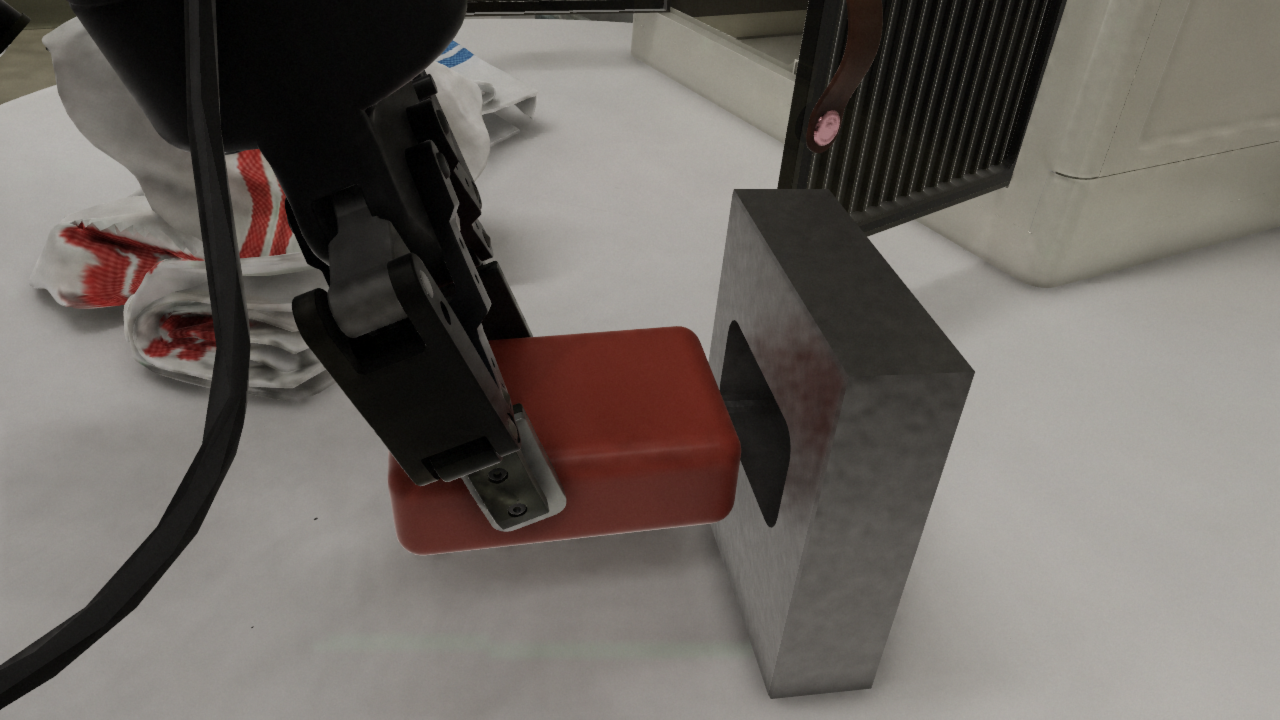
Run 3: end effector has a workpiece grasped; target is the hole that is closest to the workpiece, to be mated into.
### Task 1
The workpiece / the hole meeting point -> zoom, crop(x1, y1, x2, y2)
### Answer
crop(440, 210, 790, 560)
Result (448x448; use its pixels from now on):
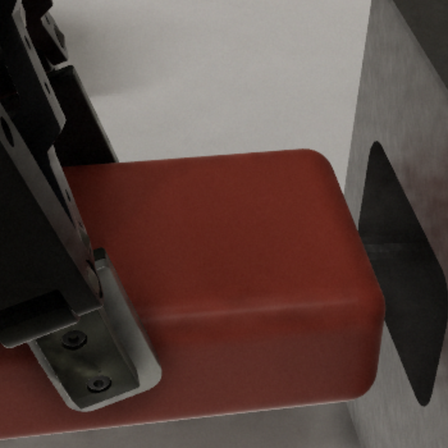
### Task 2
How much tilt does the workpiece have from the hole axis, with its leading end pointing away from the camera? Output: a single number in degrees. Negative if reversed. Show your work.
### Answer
If it were straight, the workpiece would be seen about 75° from end-on
It's seen about 76° from end-on
Its tail end leans 76 - 75 = 1° further from the camera, so its leading end points nearer to the camera
Answer: -1
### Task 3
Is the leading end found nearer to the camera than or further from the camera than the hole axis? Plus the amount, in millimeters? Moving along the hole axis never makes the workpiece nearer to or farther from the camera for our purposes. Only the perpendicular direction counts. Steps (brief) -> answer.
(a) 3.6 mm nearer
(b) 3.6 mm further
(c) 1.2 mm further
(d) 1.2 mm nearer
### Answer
Leading end at (354, 266), hole at (398, 267)
Gap along the axis ≈ 10.1 mm
Pushed straight in, it lands at (393, 264)
Its miss has a component of 4.3 px further from the camera
Scale that way ≈ 1.21 px/mm
Offset = 4.3 / 1.21 = 3.6 mm
Answer: b
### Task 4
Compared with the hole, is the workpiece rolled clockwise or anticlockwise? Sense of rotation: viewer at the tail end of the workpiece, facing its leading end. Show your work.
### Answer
Across its leading end, its midline runs from (349, 308) to (359, 221)
Matched to the hole, that would run from (350, 310) to (358, 219)
So it's rolled about 3° clockwise
Answer: Clockwise
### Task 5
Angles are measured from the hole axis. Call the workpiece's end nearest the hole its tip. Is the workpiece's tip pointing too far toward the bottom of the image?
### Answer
No
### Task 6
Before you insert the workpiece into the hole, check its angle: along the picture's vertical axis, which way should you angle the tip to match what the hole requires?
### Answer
Down
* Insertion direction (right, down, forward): [0.98, -0.03, 0.19]
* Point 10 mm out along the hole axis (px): (358, 268)
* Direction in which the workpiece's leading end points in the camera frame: [0.98, -0.08, 0.17]
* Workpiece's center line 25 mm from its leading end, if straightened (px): (255, 270)
